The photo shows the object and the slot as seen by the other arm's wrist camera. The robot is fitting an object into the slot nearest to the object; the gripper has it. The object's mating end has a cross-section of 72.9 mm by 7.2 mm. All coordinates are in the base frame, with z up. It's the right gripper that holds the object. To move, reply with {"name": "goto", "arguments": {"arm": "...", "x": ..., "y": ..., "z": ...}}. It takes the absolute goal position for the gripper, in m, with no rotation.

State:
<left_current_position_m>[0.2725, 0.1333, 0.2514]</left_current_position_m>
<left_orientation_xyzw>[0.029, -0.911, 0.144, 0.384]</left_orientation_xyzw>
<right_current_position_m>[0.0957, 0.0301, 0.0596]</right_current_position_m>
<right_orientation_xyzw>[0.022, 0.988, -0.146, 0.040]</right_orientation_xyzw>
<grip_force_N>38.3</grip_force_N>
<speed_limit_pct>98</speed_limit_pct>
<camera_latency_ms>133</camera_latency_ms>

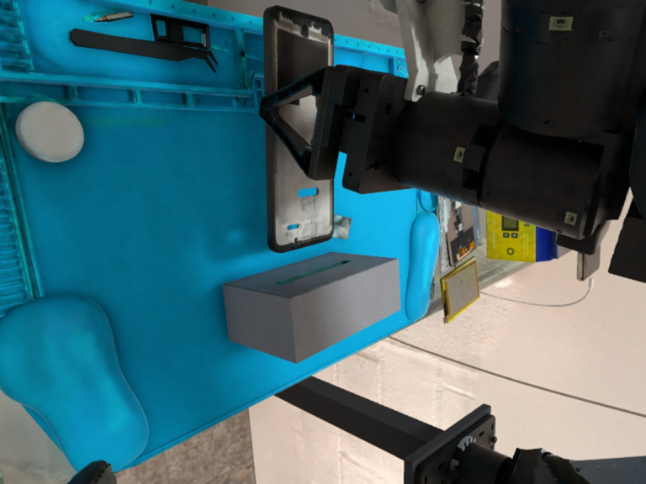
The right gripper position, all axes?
[0.0957, 0.0301, 0.0596]

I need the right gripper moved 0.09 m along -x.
{"name": "goto", "arguments": {"arm": "right", "x": 0.0057, "y": 0.0301, "z": 0.0596}}
